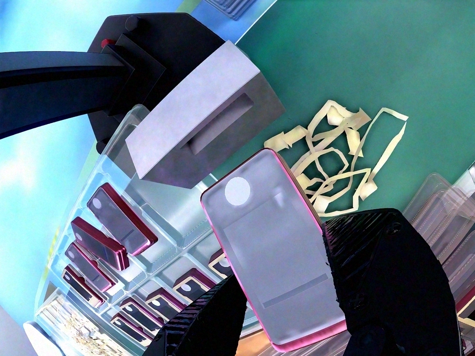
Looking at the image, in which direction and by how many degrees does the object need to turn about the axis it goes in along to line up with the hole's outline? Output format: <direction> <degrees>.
clockwise 2
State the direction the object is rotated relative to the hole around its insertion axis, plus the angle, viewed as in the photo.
counterclockwise, 2°
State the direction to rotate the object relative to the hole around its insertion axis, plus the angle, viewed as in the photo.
clockwise, 2°
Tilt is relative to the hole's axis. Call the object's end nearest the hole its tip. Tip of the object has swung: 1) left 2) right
2
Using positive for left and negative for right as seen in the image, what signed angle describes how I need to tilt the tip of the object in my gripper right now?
4°
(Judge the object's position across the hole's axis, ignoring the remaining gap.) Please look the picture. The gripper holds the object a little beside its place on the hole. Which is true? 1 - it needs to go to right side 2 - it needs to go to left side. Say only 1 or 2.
1
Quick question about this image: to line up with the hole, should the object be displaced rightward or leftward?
It should be displaced rightward.
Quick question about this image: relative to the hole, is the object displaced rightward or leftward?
It's displaced leftward.
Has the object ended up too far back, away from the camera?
Yes
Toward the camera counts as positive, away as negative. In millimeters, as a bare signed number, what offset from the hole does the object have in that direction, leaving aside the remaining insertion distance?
-4
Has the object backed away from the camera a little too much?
Yes
